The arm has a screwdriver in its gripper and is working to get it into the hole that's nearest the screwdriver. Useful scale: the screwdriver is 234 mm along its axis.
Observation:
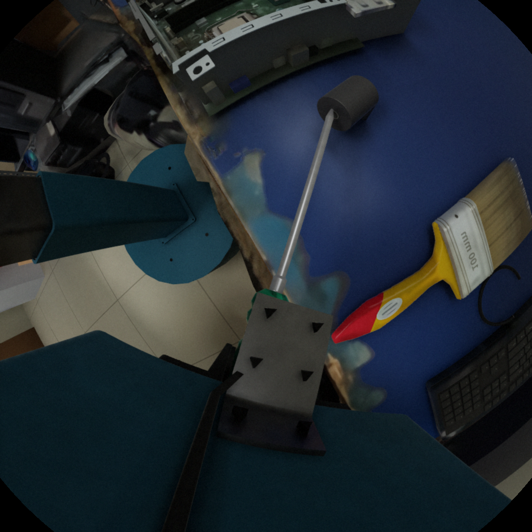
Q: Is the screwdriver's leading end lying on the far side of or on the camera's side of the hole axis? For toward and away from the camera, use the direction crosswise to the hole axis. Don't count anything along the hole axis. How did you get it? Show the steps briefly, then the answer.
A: Leading end at [332, 109], hole at [333, 114]
Gap along the axis ≈ 2.5 mm
Pushed straight in, it lands at [333, 107]
Its miss has a component of 4.7 px towards the camera
Scale that way ≈ 0.71 px/mm
Offset = 4.7 / 0.71 = 6.6 mm
=> camera's side
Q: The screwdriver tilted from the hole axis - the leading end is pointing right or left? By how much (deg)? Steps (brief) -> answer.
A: Leading end at [332, 109]
50 mm back along its center line: [318, 154]
If it were straight, that would be at [292, 142]
The difference has a component of 25.7 px right
At about 1.36 px/mm, that's 25.7 / 1.36 = 18.9 mm
Its rear end leans asin(18.9 / 50) = 22° that way, so its leading end points left
=> 22° left
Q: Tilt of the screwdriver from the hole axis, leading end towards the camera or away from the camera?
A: away
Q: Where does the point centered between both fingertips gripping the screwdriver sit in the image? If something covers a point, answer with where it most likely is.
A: [248, 366]
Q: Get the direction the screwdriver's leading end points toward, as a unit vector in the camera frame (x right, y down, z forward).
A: [0.32, -0.94, 0.06]
